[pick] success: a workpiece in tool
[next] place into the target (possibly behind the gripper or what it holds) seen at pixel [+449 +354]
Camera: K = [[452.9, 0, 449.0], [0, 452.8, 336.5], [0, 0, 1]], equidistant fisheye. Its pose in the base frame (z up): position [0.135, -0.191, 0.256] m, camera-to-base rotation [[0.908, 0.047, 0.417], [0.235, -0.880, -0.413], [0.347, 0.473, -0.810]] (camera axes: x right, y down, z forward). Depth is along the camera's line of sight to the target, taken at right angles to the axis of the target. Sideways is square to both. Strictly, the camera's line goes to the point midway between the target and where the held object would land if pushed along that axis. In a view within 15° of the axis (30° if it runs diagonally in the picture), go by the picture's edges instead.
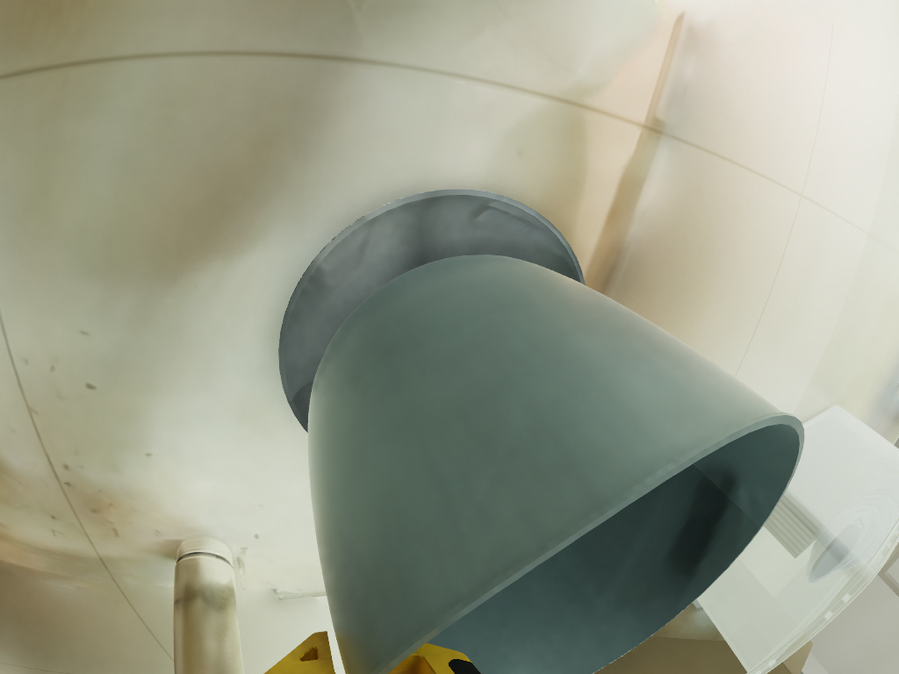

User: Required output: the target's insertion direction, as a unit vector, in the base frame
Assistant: [0.00, 0.00, -1.00]
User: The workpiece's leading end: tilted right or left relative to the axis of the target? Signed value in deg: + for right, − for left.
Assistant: -1
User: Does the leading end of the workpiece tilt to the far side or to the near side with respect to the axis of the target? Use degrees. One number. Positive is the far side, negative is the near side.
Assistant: -1
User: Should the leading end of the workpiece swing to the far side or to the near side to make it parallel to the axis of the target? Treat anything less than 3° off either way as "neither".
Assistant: neither
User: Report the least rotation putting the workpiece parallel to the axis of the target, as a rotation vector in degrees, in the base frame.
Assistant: [0, -1, 0]
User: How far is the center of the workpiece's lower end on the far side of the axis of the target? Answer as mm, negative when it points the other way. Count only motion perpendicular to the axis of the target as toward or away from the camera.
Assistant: 13.6
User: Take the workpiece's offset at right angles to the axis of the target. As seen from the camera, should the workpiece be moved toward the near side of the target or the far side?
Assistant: near
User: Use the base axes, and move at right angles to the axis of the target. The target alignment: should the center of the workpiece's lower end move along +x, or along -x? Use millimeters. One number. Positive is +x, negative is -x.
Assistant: -3.4
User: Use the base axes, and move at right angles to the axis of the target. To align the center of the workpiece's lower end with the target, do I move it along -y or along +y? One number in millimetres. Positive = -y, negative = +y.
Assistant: -15.2
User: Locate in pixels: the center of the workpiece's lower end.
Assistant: [456, 390]
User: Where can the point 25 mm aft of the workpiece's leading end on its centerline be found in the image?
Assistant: [475, 419]
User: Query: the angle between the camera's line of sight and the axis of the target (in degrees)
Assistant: 38
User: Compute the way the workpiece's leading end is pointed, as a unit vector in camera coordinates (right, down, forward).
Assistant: [-0.36, -0.48, 0.80]
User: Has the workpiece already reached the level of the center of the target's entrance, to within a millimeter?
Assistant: no
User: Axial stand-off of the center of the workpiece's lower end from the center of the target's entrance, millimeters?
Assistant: 11.8 mm
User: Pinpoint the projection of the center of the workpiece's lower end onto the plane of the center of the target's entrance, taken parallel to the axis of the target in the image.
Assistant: [448, 378]
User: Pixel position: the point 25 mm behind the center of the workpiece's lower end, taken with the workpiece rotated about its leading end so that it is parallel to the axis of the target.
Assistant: [474, 419]
